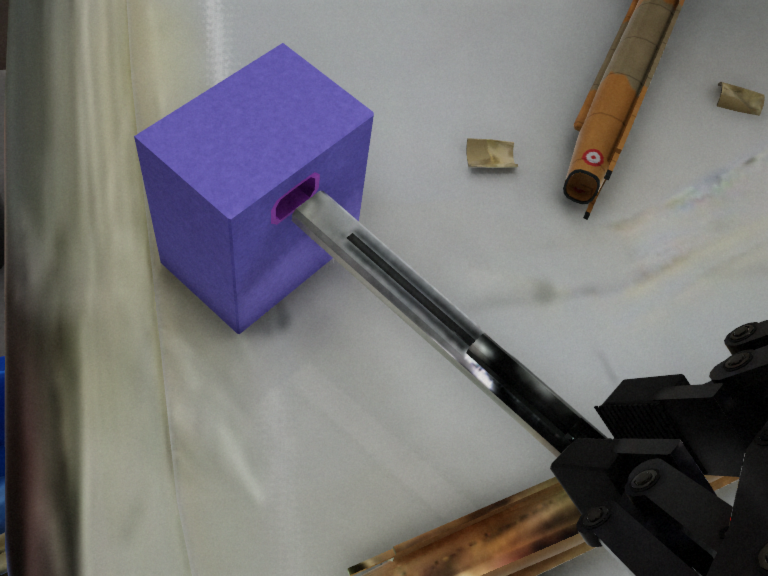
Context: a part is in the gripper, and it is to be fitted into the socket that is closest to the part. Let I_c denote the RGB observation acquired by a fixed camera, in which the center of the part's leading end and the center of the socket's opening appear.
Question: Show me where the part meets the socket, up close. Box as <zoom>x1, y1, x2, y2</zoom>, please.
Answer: <zoom>240, 130, 430, 320</zoom>
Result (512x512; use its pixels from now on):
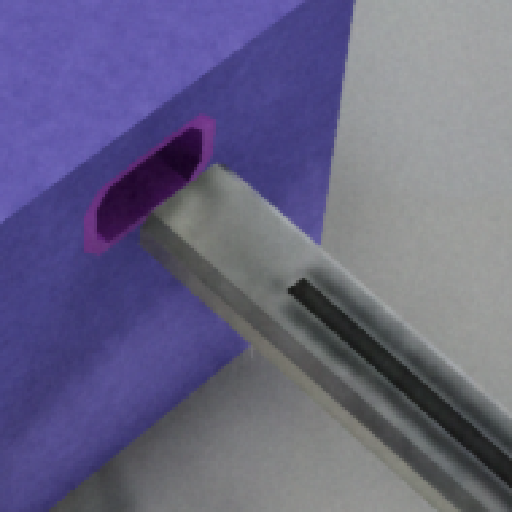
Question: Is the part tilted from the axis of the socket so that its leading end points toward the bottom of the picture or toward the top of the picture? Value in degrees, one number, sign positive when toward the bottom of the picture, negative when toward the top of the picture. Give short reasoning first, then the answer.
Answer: Leading end at (181, 204)
30 mm back along its center line: (438, 429)
If it were straight, that would be at (441, 420)
The difference has a component of 8.7 px toward the bottom of the picture
At about 12.2 px/mm, that's 8.7 / 12.2 = 0.7 mm
Its rear end leans asin(0.7 / 30) = 1° that way, so its leading end points toward the top of the picture
Answer: -1
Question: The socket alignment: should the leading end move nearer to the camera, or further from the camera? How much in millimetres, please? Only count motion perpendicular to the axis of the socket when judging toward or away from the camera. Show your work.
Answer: Leading end at (181, 204), socket at (149, 184)
Gap along the axis ≈ 4.4 mm
Pushed straight in, it lands at (145, 173)
Its miss has a component of 10.1 px nearer to the camera
Scale that way ≈ 5.0 px/mm
Offset = 10.1 / 5.0 = 2.0 mm
Answer: further, 2.0 mm
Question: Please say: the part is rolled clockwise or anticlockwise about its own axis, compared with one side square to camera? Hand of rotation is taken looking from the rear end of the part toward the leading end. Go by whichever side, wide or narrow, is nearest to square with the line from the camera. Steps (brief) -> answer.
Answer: Across its leading end, its midline runs from (139, 236) to (223, 172)
Square to the camera, that would run from (143, 248) to (220, 160)
So it's rolled about 29° clockwise
Answer: clockwise
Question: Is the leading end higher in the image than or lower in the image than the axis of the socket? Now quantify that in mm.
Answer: higher, 0.5 mm
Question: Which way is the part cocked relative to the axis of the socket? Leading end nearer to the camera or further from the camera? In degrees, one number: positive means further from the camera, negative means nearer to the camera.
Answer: -2
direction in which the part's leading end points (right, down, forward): [-0.73, -0.64, 0.25]
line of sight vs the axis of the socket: 65 degrees
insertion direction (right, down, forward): [-0.73, -0.62, 0.29]
